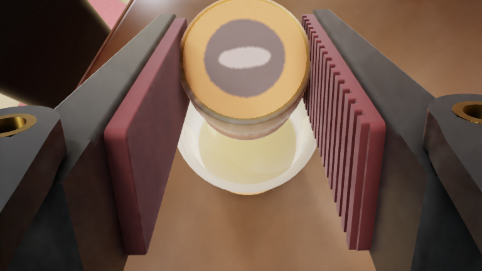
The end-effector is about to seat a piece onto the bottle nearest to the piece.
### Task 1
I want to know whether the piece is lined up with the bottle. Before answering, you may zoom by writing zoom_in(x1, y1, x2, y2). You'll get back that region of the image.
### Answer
zoom_in(120, 0, 350, 230)
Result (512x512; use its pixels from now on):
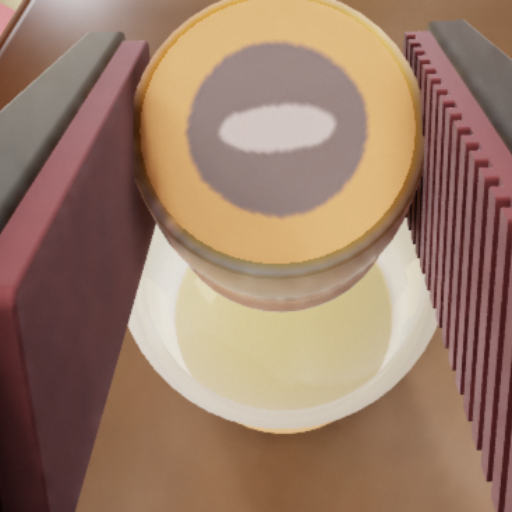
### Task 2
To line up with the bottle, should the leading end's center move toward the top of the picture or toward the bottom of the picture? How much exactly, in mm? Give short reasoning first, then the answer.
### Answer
Leading end at [279, 163], bottle at [280, 190]
Gap along the axis ≈ 28.8 mm
Pushed straight on, it lands at [280, 218]
Its miss has a component of 28.2 px toward the bottom of the picture
Scale that way ≈ 6.59 px/mm
Offset = 28.2 / 6.59 = 4.3 mm
So: 4.3 mm up
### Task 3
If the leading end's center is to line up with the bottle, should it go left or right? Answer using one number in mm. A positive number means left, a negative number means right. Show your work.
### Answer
Leading end at [279, 163], bottle at [280, 190]
Gap along the axis ≈ 28.8 mm
Pushed straight on, it lands at [280, 218]
Its miss has a component of 0.6 px left
Scale that way ≈ 6.76 px/mm
Offset = 0.6 / 6.76 = 0.1 mm
So: -0.1
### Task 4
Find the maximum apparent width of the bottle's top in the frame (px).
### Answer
224
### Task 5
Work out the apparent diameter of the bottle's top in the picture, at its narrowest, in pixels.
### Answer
215
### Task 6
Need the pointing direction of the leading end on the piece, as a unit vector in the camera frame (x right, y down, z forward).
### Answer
[0.03, 0.13, 0.99]
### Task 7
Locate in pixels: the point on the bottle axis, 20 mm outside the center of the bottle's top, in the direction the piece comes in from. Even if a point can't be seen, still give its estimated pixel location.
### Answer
[280, 150]
